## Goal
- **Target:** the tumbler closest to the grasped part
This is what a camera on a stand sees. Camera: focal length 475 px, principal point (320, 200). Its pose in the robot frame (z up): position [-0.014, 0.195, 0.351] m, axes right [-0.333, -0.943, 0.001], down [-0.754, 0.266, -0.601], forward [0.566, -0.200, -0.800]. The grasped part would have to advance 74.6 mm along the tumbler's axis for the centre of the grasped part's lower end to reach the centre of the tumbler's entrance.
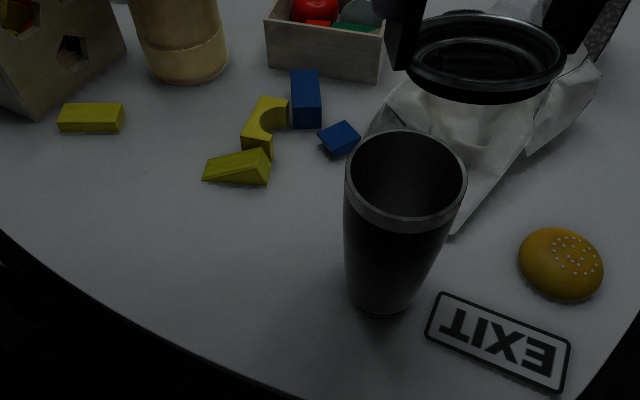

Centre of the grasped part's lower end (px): (475, 69)
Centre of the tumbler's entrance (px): (406, 171)
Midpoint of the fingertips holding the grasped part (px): (472, 59)
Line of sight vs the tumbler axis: 41°
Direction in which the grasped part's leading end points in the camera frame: [0.04, 0.74, 0.67]
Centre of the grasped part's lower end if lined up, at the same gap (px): (429, 65)

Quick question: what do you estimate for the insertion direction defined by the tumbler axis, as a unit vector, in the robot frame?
[0.00, 0.00, -1.00]

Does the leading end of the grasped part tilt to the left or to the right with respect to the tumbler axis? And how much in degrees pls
Right, 6°

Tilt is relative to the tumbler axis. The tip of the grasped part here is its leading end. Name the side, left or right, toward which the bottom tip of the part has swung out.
right

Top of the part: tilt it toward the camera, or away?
Toward

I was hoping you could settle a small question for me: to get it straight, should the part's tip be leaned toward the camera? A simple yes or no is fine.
No

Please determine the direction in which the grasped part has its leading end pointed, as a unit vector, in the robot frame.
[-0.19, 0.03, -0.98]

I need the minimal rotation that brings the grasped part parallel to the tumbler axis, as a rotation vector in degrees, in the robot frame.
[-2, -11, 0]

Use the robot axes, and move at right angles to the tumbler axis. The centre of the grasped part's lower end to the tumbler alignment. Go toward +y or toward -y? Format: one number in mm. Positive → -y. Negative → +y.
-18.2
